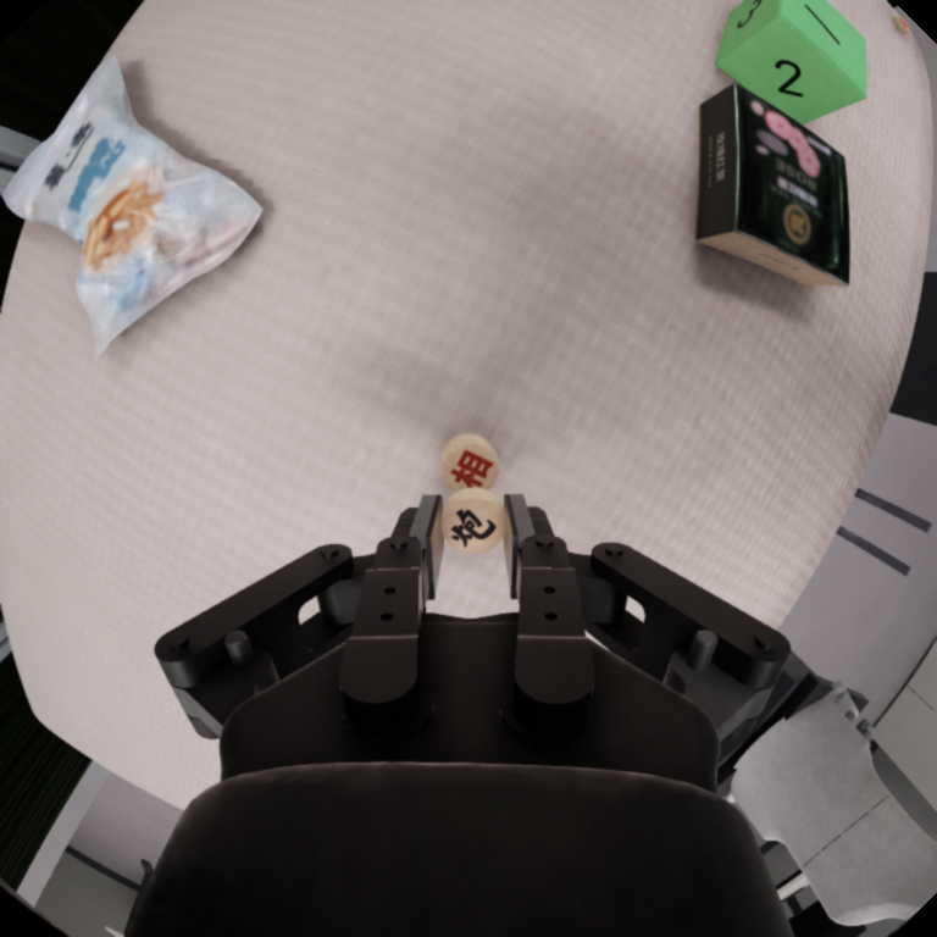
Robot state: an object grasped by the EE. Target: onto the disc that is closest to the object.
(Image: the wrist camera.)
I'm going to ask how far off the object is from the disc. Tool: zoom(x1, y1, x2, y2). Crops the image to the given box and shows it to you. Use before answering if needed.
zoom(340, 390, 550, 600)
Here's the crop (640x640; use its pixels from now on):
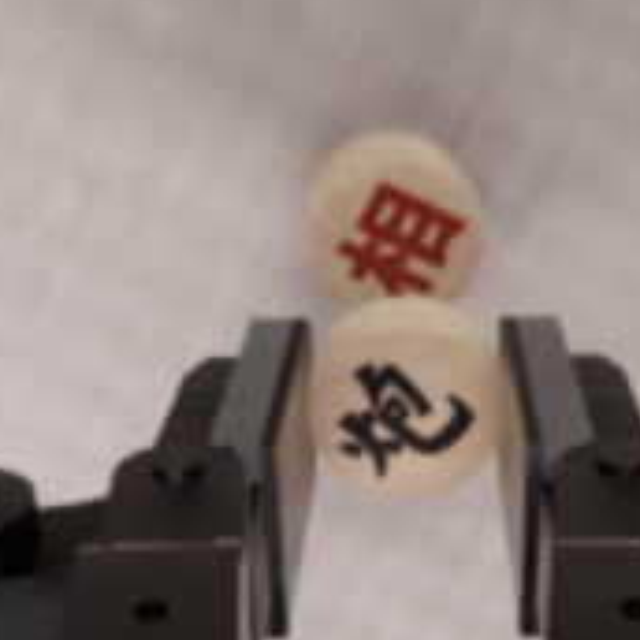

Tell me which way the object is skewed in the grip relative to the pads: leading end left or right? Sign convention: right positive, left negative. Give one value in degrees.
0

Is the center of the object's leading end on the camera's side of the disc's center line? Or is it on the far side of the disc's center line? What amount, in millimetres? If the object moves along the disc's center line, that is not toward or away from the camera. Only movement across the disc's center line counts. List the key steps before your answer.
Leading end at [407, 380], disc at [397, 245]
Gap along the axis ≈ 14.5 mm
Pushed straight on, it lands at [396, 339]
Its miss has a component of 89.9 px away from the camera
Scale that way ≈ 7.06 px/mm
Offset = 89.9 / 7.06 = 12.7 mm
=> far side, 12.7 mm

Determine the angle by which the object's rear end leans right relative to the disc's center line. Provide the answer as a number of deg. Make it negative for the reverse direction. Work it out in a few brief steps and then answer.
Leading end at [407, 380]
10 mm back along its center line: [406, 414]
If it were straight, that would be at [415, 412]
The difference has a component of 8.5 px left
At about 8.48 px/mm, that's 8.5 / 8.48 = 1.0 mm
Its rear end leans asin(1.0 / 10) = 6° that way, so its leading end points right
=> -6

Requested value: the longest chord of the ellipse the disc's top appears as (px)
175 px

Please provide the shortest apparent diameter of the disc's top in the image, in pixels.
164 px

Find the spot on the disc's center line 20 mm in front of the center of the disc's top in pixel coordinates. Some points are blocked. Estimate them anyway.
[412, 295]

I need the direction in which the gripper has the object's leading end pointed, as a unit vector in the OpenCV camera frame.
[0.02, -0.30, 0.95]
